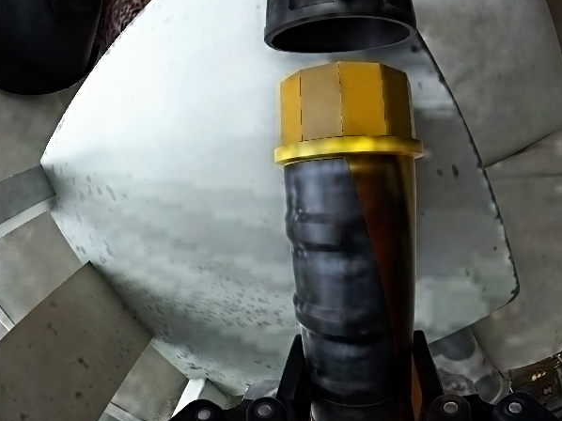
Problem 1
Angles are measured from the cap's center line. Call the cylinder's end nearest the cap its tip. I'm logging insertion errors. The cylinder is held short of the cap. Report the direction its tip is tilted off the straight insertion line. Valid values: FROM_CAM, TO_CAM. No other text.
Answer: FROM_CAM

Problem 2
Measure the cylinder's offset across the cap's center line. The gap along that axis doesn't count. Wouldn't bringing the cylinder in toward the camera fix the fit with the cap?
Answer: Yes
